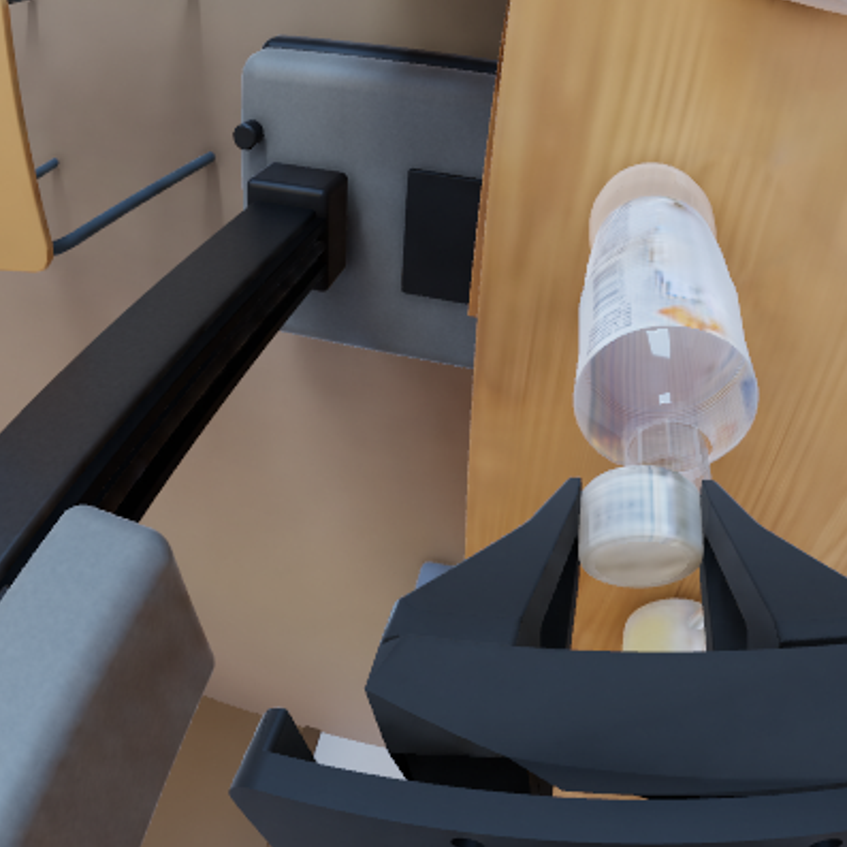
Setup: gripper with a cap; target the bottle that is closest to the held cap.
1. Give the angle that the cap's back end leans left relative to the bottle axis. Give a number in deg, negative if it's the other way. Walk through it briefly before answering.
Leading end at [639, 495]
10 mm back along its center line: [640, 530]
If it were straight, that would be at [640, 524]
The difference has a component of 0.2 px right
At about 4.26 px/mm, that's 0.2 / 4.26 = 0.0 mm
Its back end leans asin(0.0 / 10) = 0° that way
=> 0

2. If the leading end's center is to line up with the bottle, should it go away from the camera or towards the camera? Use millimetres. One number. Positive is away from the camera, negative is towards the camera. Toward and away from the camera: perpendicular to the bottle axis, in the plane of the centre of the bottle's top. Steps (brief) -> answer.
Leading end at [639, 495], bottle at [668, 485]
Gap along the axis ≈ 16.3 mm
Pushed straight on, it lands at [638, 452]
Its miss has a component of 34.5 px towards the camera
Scale that way ≈ 2.72 px/mm
Offset = 34.5 / 2.72 = 12.7 mm
=> 12.7

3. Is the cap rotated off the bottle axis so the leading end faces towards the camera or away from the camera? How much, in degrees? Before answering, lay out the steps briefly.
If it were straight, the cap would be seen about 45° from end-on
It's seen about 57° from end-on
Its back end leans 57 - 45 = 12° away from the camera, so its leading end points towards the camera
=> towards, 12 degrees
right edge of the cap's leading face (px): [694, 492]
